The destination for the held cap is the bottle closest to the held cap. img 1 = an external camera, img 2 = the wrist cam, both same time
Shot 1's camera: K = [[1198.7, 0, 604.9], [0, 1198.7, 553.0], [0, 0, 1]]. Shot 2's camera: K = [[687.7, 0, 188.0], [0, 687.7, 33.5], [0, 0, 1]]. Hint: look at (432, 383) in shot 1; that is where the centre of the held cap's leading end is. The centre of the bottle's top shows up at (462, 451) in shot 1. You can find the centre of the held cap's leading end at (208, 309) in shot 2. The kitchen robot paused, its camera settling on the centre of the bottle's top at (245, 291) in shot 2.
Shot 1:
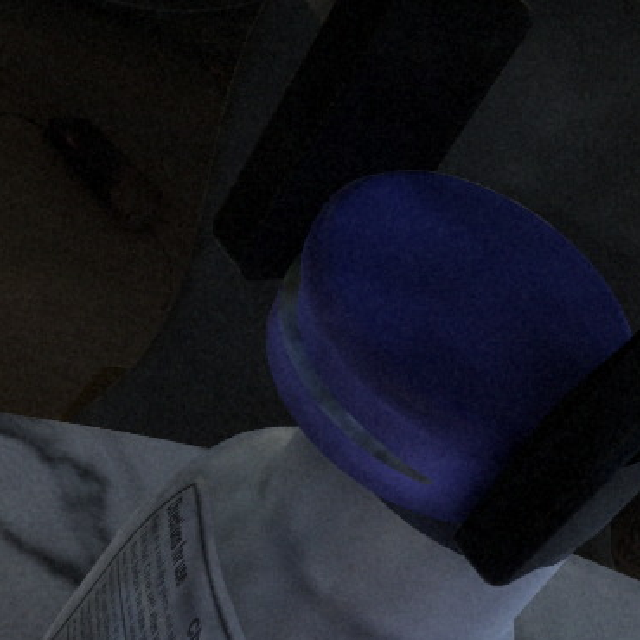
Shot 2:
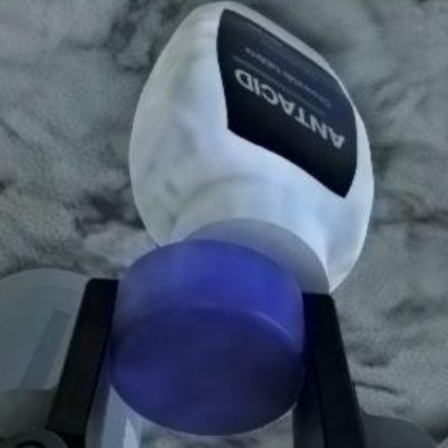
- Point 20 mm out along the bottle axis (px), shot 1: (555, 328)
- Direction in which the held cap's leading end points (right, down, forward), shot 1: [-0.51, 0.54, 0.67]
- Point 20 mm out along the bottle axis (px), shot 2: (242, 364)
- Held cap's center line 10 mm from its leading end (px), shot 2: (207, 352)
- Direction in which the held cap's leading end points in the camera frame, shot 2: [0.06, -0.47, 0.88]
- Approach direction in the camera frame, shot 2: [0.10, -0.31, 0.94]
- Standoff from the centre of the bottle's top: 4 mm
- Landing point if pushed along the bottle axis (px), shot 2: (210, 295)
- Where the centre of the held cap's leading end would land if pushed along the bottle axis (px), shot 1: (413, 410)

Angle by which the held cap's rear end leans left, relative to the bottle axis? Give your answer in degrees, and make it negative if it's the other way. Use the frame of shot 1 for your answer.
1

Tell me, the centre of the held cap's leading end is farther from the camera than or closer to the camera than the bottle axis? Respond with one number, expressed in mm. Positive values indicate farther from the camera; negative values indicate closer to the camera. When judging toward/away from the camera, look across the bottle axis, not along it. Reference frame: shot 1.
1

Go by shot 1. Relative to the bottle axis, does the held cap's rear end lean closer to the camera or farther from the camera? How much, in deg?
10° closer

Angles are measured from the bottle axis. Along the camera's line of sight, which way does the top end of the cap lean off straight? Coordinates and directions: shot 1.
Toward the camera

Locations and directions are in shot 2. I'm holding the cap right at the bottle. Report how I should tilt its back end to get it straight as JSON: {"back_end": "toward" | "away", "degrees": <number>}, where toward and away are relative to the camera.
{"back_end": "toward", "degrees": 10}

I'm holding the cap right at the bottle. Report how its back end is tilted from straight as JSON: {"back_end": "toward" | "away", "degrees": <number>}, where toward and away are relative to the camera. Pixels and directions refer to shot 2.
{"back_end": "away", "degrees": 10}
